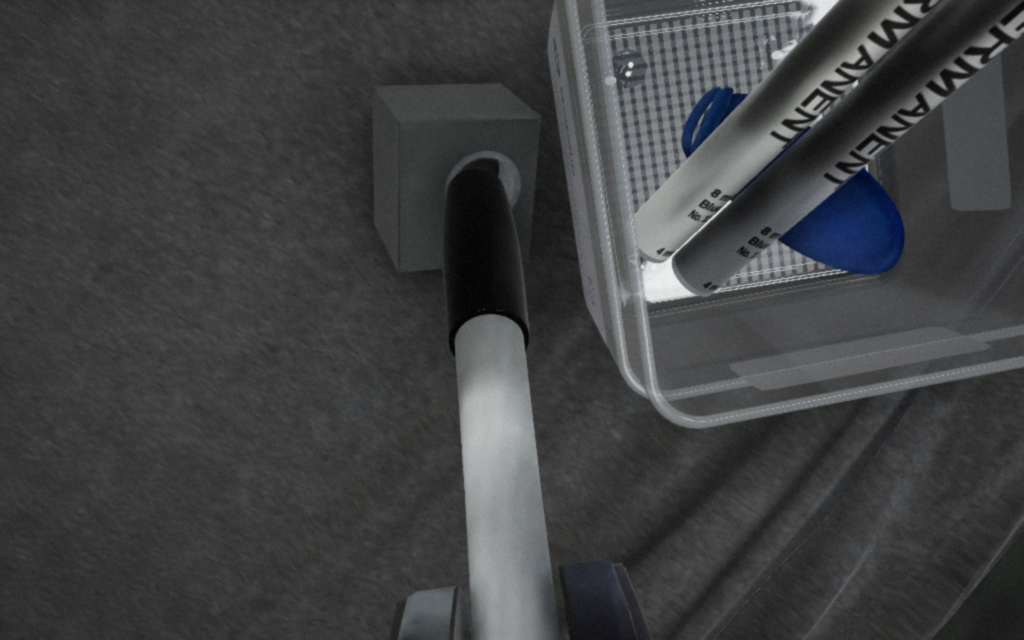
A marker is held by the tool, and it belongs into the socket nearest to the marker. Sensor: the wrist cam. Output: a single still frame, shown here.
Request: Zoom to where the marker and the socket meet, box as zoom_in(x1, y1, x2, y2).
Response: zoom_in(350, 110, 640, 400)
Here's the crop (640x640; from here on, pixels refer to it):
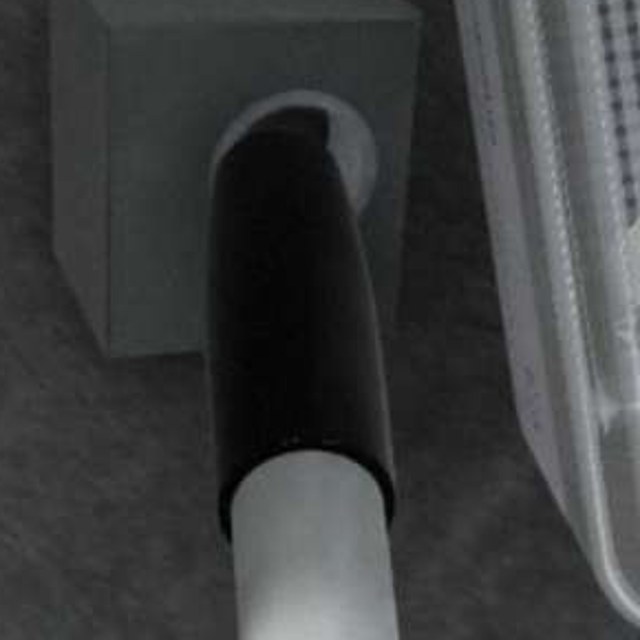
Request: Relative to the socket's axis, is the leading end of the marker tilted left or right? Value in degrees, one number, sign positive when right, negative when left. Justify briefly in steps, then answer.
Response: Leading end at (277, 180)
50 mm back along its center line: (306, 494)
If it were straight, that would be at (463, 411)
The difference has a component of 151.0 px left
At about 12.08 px/mm, that's 151.0 / 12.08 = 12.5 mm
Its back end leans asin(12.5 / 50) = 14° that way, so its leading end points right
So: 14
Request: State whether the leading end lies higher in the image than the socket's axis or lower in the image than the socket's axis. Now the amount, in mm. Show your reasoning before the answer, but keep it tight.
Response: Leading end at (277, 180), socket at (293, 175)
Gap along the axis ≈ 12.7 mm
Pushed straight in, it lands at (242, 136)
Its miss has a component of 45.5 px up in the image
Scale that way ≈ 8.78 px/mm
Offset = 45.5 / 8.78 = 5.2 mm
So: Higher, 5.2 mm
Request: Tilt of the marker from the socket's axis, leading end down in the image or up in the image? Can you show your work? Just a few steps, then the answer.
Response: Leading end at (277, 180)
50 mm back along its center line: (306, 494)
If it were straight, that would be at (463, 411)
The difference has a component of 69.4 px down in the image
At about 10.86 px/mm, that's 69.4 / 10.86 = 6.4 mm
Its back end leans asin(6.4 / 50) = 7° that way, so its leading end points up in the image
So: Up
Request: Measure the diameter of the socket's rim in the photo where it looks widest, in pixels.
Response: 146 px
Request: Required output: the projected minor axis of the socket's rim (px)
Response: 130 px
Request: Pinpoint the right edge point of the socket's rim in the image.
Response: (362, 166)
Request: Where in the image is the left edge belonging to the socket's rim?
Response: (223, 184)
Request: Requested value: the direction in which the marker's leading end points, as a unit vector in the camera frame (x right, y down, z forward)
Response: [-0.08, -0.62, 0.78]
